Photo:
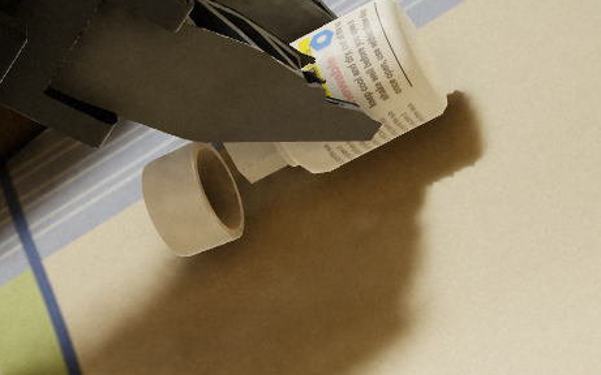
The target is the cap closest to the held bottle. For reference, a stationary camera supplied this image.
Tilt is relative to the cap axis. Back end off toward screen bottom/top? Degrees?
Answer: Toward screen top, 5°
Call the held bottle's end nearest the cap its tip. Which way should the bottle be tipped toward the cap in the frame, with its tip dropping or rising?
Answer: rising
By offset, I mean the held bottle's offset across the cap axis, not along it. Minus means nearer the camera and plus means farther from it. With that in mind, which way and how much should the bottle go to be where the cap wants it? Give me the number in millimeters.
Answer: -3.6 mm
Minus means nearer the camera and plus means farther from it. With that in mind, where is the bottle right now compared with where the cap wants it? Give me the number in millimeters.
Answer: +3.6 mm
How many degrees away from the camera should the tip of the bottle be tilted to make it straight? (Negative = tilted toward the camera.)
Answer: 6°
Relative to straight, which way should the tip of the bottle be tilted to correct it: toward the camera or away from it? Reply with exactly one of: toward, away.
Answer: away
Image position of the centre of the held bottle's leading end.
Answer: (234, 146)
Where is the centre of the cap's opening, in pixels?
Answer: (219, 188)
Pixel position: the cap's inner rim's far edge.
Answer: (232, 182)
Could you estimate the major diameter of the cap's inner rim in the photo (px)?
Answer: 89 px
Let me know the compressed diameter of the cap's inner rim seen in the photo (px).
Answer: 30 px
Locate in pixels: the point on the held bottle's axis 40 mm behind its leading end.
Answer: (396, 62)
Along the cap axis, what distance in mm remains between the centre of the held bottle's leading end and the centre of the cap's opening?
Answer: 5.7 mm
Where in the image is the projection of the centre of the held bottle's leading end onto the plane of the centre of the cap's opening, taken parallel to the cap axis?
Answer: (211, 156)
